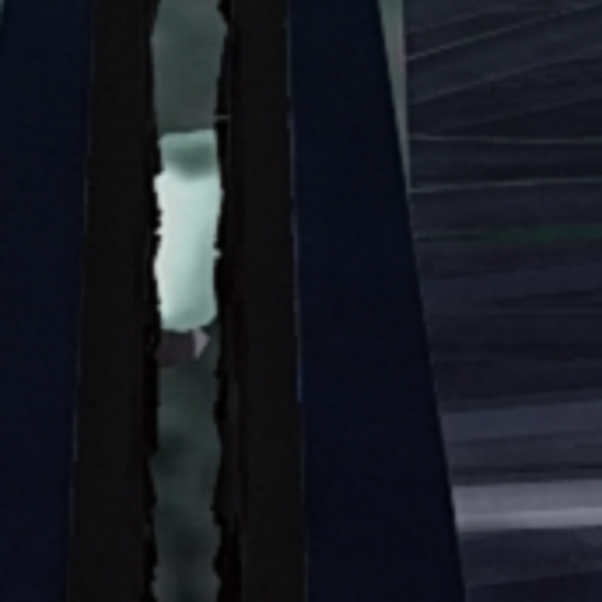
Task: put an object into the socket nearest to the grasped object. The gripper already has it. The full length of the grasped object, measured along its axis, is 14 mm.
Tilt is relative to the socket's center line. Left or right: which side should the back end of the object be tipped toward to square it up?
Left
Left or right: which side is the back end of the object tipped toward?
Right
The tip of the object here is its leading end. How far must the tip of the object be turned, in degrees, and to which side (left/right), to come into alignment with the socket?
4 degrees, right
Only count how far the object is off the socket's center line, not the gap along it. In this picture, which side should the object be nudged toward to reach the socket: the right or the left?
It should be nudged toward the left.
